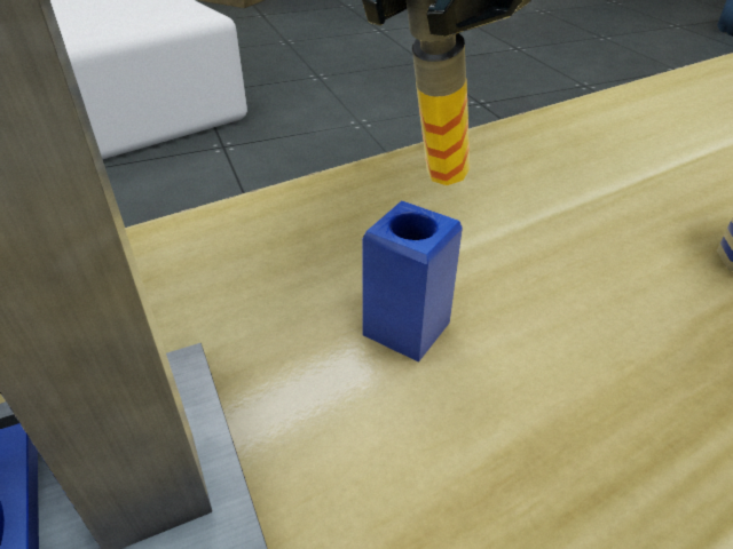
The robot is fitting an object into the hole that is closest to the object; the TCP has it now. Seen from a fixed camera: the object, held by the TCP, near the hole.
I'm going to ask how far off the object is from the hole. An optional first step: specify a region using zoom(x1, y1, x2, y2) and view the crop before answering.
zoom(280, 20, 610, 350)
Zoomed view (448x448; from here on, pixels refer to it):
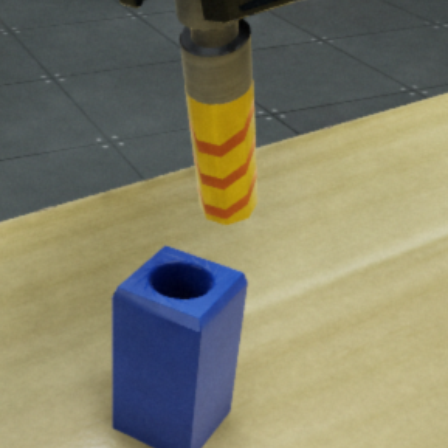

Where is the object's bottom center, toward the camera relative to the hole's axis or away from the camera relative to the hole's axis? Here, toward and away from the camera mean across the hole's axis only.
toward

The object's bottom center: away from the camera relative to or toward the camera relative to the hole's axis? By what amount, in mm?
toward, 3.8 mm

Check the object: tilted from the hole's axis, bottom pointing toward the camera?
no

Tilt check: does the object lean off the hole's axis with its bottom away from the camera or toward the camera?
away

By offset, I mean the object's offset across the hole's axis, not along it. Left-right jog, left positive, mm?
9.0 mm

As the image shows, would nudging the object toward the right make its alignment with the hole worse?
Yes

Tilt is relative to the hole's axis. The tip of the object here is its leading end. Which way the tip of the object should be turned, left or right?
It should be turned to the left.

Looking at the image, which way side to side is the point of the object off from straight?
Right

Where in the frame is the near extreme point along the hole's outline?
(179, 297)

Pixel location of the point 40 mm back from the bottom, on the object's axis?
(215, 40)

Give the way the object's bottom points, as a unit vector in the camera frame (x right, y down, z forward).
[0.17, 0.55, 0.82]

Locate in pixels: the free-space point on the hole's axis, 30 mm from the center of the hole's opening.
(189, 162)

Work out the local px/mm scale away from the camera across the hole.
2.4

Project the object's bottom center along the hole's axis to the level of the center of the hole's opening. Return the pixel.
(219, 291)
